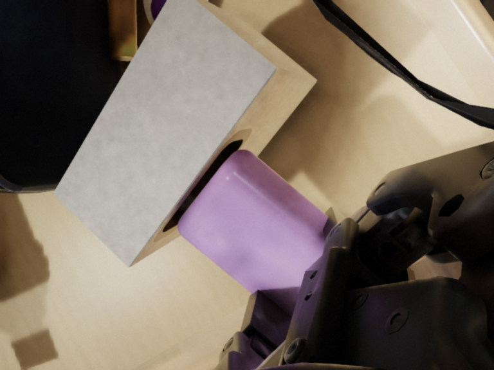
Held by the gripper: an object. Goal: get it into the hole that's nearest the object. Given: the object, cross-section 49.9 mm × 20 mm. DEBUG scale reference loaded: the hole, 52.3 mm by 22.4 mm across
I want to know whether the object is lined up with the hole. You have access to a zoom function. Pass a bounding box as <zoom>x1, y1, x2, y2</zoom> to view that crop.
<zoom>120, 40, 370, 290</zoom>
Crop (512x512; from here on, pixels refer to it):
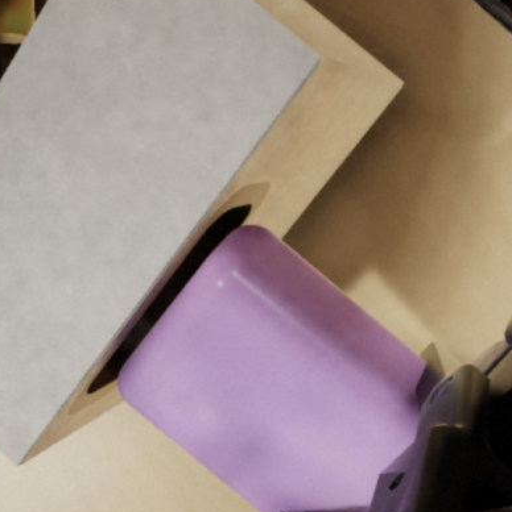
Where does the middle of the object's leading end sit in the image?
[172, 303]
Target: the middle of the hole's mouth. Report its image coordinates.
[169, 300]
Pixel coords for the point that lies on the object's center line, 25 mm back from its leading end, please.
[268, 382]
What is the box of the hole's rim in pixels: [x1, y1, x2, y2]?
[77, 201, 259, 401]
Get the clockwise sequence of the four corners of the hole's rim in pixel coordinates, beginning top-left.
[220, 210], [259, 201], [127, 373], [77, 401]
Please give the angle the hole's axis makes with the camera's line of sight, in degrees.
78
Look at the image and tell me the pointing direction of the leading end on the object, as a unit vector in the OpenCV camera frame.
[-0.77, -0.64, -0.04]
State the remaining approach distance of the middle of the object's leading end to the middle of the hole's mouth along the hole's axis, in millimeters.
2.8 mm
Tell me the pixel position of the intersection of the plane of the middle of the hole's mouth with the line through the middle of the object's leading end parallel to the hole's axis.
[162, 294]
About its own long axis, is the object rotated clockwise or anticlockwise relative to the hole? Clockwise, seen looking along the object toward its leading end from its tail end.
anticlockwise
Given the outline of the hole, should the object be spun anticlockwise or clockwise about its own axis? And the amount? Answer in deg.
20° clockwise
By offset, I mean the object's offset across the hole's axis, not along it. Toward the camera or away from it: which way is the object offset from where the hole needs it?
Toward
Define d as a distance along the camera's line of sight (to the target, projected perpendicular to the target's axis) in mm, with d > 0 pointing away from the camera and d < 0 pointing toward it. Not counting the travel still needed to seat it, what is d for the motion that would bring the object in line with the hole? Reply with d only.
9.1
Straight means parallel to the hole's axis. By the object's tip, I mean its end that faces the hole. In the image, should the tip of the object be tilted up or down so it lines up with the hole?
up
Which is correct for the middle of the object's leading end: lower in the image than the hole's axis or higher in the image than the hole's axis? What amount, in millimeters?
0.2 mm higher
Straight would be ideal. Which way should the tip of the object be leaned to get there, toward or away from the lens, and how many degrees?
Away from the lens, 10°
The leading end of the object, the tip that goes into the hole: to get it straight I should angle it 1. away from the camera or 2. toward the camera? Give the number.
1
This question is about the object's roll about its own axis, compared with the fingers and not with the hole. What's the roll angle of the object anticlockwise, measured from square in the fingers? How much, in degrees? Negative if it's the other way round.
29
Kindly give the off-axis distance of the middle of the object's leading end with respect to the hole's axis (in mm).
9.1
